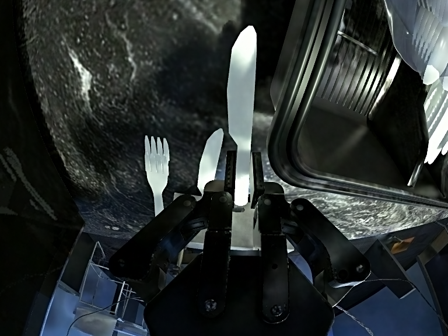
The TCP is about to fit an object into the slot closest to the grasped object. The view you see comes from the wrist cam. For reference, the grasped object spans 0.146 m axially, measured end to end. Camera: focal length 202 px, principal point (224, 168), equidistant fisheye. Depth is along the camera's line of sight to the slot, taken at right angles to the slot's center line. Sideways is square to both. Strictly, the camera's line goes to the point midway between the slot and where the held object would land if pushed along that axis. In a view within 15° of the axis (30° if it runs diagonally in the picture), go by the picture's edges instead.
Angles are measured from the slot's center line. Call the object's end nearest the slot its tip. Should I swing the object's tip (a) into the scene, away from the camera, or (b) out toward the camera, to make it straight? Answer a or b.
a
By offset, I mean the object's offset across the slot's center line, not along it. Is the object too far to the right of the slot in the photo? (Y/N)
Y
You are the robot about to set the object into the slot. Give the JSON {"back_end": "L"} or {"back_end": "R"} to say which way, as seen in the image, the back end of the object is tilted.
{"back_end": "L"}
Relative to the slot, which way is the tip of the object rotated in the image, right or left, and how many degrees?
Right, 16 degrees
